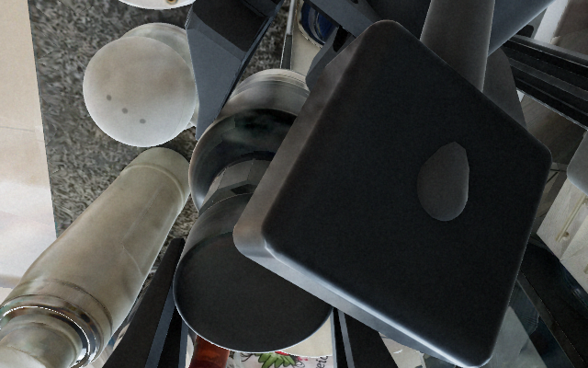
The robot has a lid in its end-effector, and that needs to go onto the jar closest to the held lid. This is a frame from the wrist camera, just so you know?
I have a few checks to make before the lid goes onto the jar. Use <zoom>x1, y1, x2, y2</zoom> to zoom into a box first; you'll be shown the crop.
<zoom>130, 110, 380, 360</zoom>
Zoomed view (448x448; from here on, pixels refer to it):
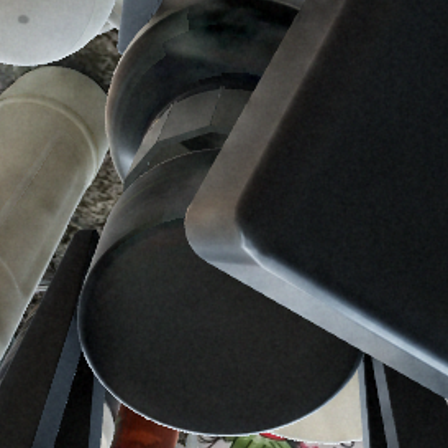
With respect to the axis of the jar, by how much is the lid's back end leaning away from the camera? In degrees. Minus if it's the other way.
-1
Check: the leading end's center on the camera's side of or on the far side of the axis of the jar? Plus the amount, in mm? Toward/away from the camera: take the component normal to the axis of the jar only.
Far side, 1.5 mm
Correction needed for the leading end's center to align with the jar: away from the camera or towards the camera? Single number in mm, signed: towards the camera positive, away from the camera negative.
1.5
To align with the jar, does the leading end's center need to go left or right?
Left
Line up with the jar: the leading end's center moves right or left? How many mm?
Left, 2.3 mm
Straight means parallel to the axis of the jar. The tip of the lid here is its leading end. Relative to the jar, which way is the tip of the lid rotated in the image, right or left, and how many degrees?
Left, 3 degrees
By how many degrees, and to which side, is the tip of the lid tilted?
3° to the left
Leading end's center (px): [231, 258]
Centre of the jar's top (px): [225, 221]
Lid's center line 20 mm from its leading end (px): [226, 336]
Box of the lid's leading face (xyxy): [102, 144, 358, 354]
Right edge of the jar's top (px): [330, 239]
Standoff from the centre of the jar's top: 8.7 mm
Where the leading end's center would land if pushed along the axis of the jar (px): [236, 229]
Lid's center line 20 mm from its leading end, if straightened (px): [218, 337]
